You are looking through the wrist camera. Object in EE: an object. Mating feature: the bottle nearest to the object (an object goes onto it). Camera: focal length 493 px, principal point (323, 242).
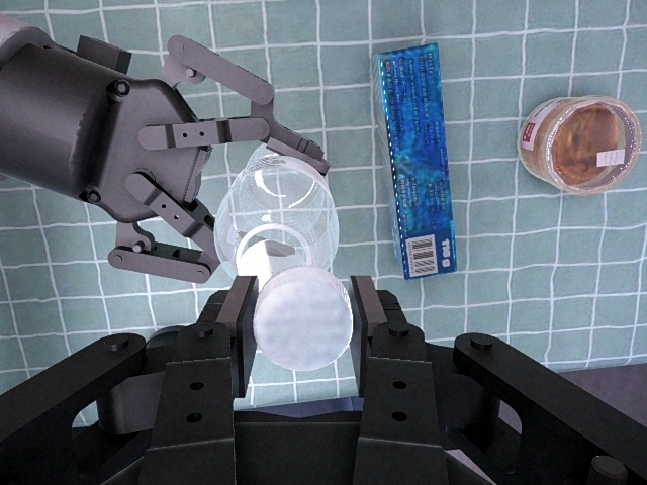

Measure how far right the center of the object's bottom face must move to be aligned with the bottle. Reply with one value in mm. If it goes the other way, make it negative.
-12

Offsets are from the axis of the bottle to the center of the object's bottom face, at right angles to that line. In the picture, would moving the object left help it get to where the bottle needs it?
Yes

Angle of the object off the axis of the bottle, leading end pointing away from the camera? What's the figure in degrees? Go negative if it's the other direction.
1
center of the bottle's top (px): (272, 272)
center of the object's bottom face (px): (303, 309)
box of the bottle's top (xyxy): [237, 239, 306, 303]
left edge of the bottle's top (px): (237, 270)
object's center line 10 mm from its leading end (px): (303, 322)
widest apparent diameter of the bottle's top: 69 px
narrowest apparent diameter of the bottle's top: 64 px
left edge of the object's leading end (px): (256, 306)
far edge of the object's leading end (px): (300, 351)
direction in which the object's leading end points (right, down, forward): [-0.04, -0.29, 0.96]
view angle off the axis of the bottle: 21°
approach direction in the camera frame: [-0.05, -0.30, 0.95]
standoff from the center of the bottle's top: 31 mm
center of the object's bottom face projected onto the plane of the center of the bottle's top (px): (302, 274)
